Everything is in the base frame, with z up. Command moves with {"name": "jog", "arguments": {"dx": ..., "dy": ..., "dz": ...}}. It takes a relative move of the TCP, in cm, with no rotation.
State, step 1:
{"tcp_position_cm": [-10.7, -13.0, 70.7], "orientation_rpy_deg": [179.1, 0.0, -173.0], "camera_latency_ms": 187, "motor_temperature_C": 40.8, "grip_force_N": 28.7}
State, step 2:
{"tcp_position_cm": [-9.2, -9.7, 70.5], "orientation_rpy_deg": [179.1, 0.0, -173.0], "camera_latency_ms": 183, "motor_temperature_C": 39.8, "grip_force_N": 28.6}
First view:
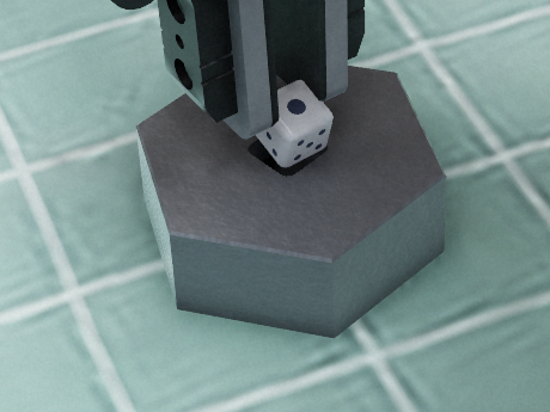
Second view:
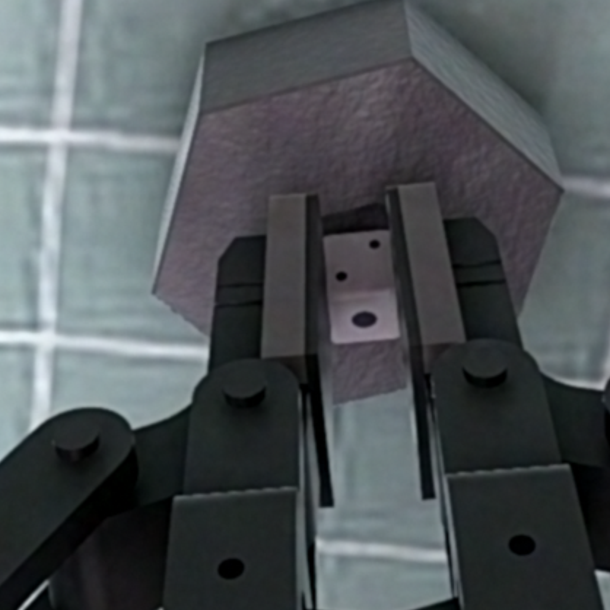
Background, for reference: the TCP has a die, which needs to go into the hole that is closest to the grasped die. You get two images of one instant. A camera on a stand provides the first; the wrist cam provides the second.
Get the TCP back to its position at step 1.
{"name": "jog", "arguments": {"dx": -1.5, "dy": -3.3, "dz": 0.2}}
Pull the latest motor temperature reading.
39.8 C
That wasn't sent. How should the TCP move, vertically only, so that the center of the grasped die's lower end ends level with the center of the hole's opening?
{"name": "jog", "arguments": {"dx": 0.0, "dy": 0.0, "dz": -0.2}}
